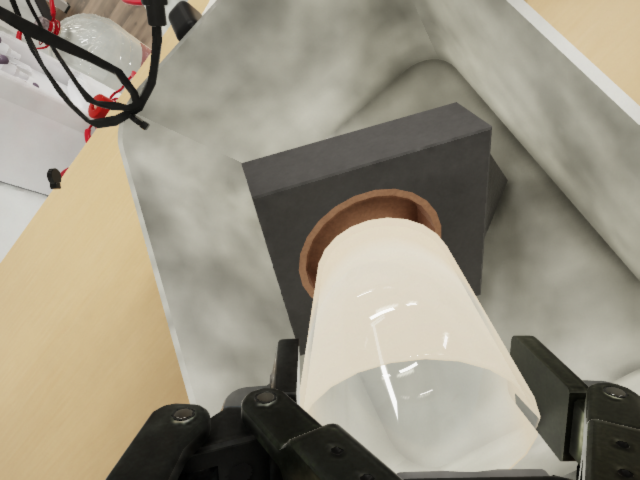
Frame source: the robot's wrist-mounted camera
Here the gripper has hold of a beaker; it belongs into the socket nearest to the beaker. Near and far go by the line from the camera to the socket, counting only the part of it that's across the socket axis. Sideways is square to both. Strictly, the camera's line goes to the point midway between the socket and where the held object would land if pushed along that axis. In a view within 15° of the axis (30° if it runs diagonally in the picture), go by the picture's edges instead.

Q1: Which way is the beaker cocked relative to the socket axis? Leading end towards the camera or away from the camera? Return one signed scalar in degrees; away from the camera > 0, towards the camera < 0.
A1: 9

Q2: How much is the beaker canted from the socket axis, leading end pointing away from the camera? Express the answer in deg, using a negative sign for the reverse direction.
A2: 9

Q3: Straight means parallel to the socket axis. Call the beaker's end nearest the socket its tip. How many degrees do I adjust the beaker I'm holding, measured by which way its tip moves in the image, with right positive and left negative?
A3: -13°

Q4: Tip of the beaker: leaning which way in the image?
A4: Right

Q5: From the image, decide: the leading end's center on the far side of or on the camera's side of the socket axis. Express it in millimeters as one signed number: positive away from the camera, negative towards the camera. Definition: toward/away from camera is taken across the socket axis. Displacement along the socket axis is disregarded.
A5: 0.0

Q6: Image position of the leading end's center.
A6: (384, 275)

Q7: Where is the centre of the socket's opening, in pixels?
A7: (372, 255)

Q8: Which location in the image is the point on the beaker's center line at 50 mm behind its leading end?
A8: (400, 362)

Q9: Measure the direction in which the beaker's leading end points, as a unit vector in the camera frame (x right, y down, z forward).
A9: [0.00, -0.56, 0.83]

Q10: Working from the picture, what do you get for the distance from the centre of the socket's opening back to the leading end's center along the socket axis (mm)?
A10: 14.9 mm

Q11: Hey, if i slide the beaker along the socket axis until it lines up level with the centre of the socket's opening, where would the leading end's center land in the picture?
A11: (372, 255)
